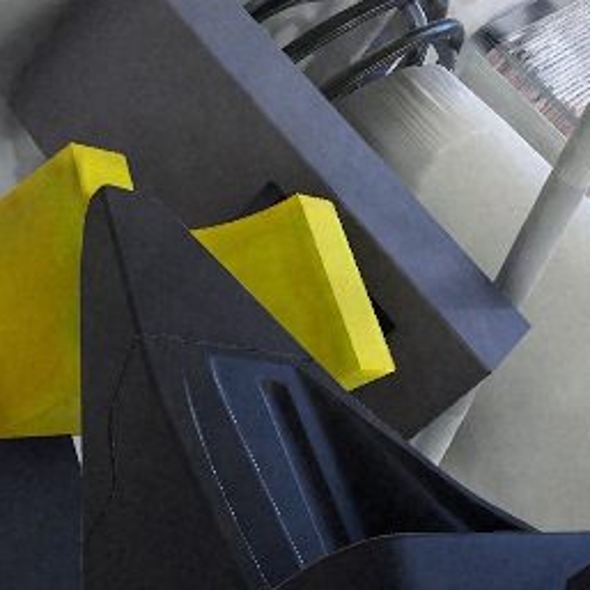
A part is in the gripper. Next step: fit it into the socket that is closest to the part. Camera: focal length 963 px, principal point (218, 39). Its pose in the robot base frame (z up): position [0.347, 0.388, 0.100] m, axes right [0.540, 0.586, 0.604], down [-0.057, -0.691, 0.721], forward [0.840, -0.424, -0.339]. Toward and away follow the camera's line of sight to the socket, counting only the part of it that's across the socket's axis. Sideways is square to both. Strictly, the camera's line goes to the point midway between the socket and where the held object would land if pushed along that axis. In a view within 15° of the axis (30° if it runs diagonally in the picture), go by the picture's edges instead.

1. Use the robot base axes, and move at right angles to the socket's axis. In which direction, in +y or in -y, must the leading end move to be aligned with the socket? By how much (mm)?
11 mm -y

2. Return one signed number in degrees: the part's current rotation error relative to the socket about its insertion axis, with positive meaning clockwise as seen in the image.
11

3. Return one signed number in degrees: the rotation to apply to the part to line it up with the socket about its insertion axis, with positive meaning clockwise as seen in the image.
-11

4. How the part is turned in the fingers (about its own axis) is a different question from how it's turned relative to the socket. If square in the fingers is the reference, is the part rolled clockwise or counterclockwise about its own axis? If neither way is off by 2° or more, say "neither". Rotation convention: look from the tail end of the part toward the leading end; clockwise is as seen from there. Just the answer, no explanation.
clockwise

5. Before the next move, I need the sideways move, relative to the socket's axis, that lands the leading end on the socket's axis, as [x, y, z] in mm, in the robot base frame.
[0.0, -11.4, -6.4]

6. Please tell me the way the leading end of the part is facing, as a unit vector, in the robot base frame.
[0.93, -0.07, 0.35]

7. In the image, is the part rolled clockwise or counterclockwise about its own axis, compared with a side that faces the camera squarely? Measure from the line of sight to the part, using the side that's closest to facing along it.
counterclockwise

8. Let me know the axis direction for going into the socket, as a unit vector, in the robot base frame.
[1.00, 0.00, 0.00]

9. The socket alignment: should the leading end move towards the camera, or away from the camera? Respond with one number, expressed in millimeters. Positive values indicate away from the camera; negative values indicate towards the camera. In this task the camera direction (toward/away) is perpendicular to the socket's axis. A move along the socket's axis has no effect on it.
12

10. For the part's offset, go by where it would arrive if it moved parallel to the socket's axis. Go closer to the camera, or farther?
Farther.

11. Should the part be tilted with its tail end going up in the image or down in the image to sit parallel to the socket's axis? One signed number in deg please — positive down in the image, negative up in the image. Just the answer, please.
21

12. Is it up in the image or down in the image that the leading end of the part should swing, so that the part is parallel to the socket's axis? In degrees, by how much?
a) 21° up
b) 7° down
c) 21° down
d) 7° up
a

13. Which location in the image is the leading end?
(303, 313)

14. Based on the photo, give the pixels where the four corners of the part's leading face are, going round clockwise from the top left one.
(224, 266), (330, 196), (397, 369), (274, 433)

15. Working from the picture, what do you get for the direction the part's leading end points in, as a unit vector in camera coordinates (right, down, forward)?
[0.68, 0.25, 0.69]

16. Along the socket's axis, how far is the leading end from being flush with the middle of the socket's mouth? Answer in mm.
14 mm

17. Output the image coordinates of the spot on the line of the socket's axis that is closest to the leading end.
(243, 320)

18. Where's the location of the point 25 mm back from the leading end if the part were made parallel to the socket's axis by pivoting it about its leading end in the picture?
(230, 360)

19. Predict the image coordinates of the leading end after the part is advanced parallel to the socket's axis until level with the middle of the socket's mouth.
(336, 292)
